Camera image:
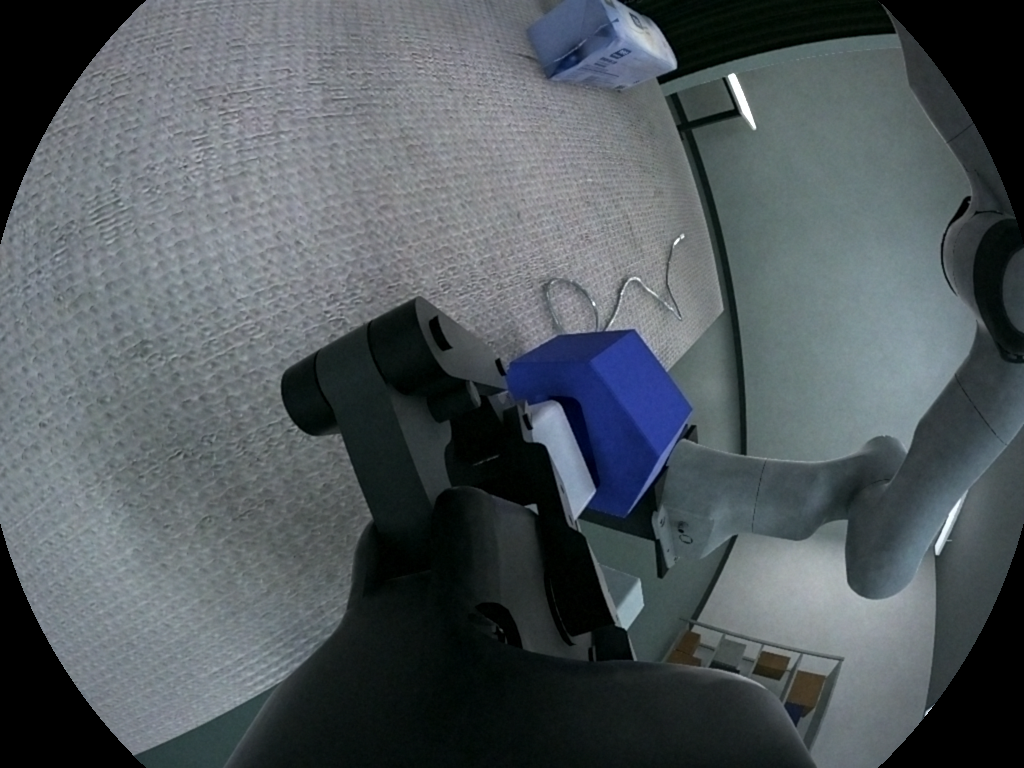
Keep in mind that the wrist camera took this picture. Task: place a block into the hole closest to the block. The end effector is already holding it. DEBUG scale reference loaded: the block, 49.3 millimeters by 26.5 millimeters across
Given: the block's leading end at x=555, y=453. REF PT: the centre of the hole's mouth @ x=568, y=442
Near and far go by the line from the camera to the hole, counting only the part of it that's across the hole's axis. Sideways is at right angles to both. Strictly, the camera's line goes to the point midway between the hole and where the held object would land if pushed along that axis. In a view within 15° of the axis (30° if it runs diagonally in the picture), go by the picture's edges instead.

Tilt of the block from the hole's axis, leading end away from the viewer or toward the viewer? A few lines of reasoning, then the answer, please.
If it were straight, the block would be seen about 54° from end-on
It's seen about 44° from end-on
Its back end leans 54 - 44 = 10° toward the viewer, so its leading end points away from the viewer
Answer: Away

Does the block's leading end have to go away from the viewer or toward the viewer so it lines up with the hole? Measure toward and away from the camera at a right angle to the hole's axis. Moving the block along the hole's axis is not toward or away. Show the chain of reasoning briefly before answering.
Leading end at x=555, y=453, hole at x=568, y=442
Gap along the axis ≈ 11.4 mm
Pushed straight in, it lands at x=570, y=440
Its miss has a component of 3.4 px toward the viewer
Scale that way ≈ 1.31 px/mm
Offset = 3.4 / 1.31 = 2.6 mm
Answer: Away

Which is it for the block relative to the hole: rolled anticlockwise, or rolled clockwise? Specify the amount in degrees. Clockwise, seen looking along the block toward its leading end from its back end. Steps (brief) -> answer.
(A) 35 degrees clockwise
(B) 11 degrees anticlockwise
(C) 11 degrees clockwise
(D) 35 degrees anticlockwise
Across its leading end, its midline runs from x=534, y=404 to x=574, y=497
Matched to the hole, that would run from x=543, y=403 to x=565, y=496
So it's rolled about 11° anticlockwise
Answer: B

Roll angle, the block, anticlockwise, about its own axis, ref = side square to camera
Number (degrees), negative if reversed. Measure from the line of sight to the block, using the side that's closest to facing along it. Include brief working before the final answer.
Across its leading end, its midline runs from x=534, y=404 to x=574, y=497
Square to the camera, that would run from x=517, y=415 to x=593, y=490
So it's rolled about 29° clockwise
Answer: -29
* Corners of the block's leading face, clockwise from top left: x=512, y=410, x=558, y=398, x=598, y=495, x=552, y=498
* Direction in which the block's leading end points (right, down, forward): [0.57, -0.36, 0.74]
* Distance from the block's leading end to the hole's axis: 2.6 mm
